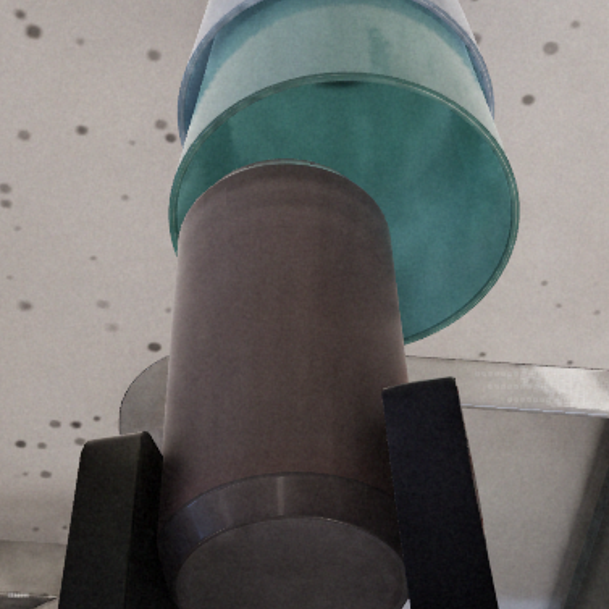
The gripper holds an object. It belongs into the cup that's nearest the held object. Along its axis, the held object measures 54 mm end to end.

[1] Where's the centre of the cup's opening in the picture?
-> (343, 223)

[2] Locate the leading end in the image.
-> (284, 227)

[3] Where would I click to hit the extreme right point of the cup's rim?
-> (510, 224)

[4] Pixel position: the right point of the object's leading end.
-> (377, 225)

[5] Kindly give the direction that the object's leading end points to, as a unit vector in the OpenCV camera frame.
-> [-0.02, -0.62, 0.79]

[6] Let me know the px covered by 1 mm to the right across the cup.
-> 7.3

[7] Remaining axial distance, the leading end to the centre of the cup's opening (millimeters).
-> 3.6 mm

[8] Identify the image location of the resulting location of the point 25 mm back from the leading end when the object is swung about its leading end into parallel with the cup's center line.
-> (279, 359)

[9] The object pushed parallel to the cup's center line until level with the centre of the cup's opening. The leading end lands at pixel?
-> (284, 211)

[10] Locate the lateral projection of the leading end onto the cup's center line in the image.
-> (343, 239)

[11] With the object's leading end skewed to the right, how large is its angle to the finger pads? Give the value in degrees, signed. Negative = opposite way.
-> -1

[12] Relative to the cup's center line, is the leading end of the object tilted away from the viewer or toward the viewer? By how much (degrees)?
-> toward, 4°

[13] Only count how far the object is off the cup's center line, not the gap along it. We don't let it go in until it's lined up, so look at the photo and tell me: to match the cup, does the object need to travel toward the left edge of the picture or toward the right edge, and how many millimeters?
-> Toward the right edge, 8.0 mm

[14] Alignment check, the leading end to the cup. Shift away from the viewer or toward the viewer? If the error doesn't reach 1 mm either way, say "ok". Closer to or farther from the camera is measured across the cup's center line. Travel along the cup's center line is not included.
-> away

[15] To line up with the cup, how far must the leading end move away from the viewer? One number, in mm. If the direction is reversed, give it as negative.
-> 2.0

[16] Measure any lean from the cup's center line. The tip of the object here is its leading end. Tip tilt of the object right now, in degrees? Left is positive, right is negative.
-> +2°

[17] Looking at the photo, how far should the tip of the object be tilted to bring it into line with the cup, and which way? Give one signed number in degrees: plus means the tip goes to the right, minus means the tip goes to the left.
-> 2°
